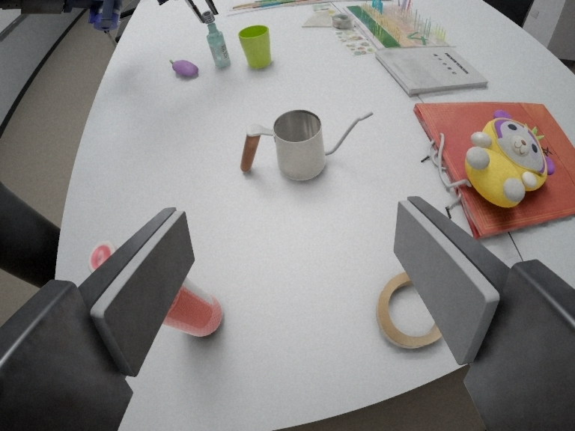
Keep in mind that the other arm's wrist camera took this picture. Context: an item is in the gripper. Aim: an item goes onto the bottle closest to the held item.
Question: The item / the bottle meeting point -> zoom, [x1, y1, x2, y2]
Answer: [170, 0, 270, 100]
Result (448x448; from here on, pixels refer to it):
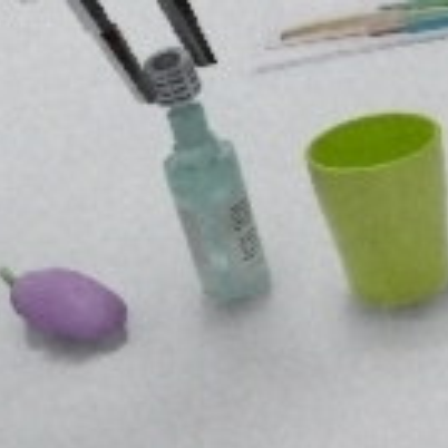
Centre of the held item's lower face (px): (177, 91)
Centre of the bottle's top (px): (184, 109)
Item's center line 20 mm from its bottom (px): (167, 65)
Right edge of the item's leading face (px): (202, 82)
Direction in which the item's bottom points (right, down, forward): [0.05, 0.18, 0.98]
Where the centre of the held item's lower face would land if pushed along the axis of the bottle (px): (183, 110)
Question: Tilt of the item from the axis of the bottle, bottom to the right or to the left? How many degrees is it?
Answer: Right, 3°
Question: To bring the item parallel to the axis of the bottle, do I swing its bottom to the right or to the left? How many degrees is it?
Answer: Left, 3°
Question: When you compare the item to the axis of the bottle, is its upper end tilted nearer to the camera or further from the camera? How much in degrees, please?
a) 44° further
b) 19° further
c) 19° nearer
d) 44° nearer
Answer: c
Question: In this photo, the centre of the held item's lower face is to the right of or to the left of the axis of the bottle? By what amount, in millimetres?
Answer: Left, 0.7 mm
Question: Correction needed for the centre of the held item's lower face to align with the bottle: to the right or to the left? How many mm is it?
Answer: Right, 0.7 mm
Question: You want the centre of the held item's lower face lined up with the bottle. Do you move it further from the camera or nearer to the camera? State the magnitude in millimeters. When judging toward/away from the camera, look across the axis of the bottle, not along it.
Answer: Unclear from this view: somewhere between 18.0 mm nearer and 4.0 mm further. I'd look again from closer, or from another side.
